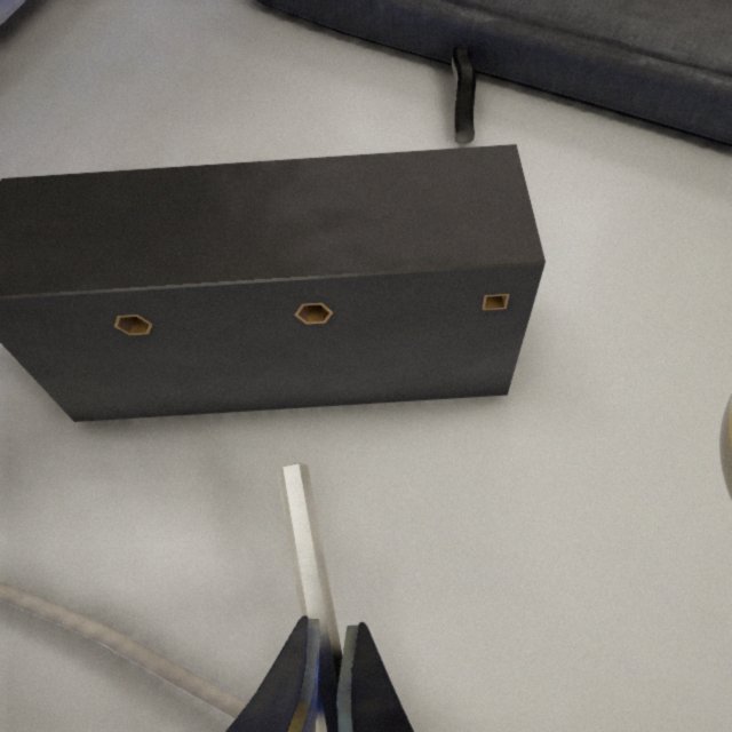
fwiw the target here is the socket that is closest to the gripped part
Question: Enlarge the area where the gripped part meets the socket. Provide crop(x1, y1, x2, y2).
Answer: crop(100, 210, 540, 650)
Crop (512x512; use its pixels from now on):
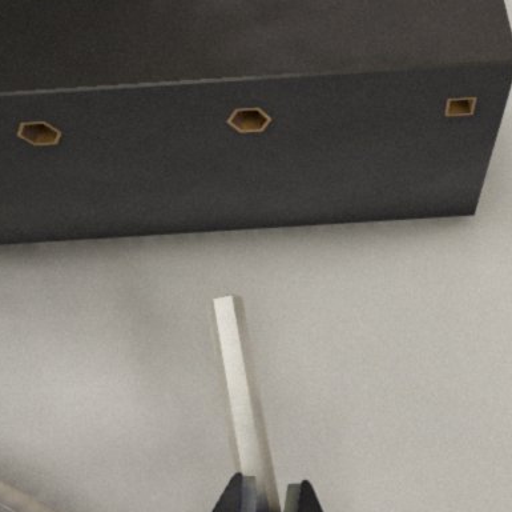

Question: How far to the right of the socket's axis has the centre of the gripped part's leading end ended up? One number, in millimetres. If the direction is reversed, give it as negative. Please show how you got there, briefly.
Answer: Leading end at (224, 299), socket at (249, 120)
Gap along the axis ≈ 30.7 mm
Pushed straight in, it lands at (226, 133)
Its miss has a component of 22.8 px to the left
Scale that way ≈ 5.91 px/mm
Offset = 22.8 / 5.91 = 3.9 mm
Answer: -3.9

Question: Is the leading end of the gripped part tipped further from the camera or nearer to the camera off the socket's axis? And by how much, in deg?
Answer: nearer, 9°

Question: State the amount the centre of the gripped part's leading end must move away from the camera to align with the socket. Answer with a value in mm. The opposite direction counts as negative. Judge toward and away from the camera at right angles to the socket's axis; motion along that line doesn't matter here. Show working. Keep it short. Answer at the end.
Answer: Leading end at (224, 299), socket at (249, 120)
Gap along the axis ≈ 30.7 mm
Pushed straight in, it lands at (226, 133)
Its miss has a component of 12.7 px further from the camera
Scale that way ≈ 3.47 px/mm
Offset = 12.7 / 3.47 = 3.7 mm
Answer: -3.7

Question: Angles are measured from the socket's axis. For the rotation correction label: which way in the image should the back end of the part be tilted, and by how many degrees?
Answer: Left, 10°

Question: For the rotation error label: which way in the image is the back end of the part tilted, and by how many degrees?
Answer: Right, 10°

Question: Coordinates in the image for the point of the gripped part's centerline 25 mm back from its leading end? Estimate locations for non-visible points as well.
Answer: (254, 474)

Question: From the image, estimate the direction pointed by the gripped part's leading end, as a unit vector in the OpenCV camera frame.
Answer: [-0.21, -0.91, 0.37]

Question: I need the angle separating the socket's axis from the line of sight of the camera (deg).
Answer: 54°

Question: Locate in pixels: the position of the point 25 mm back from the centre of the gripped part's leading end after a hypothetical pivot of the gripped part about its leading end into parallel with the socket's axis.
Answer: (222, 474)

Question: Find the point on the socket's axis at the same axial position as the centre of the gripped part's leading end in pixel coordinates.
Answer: (250, 289)
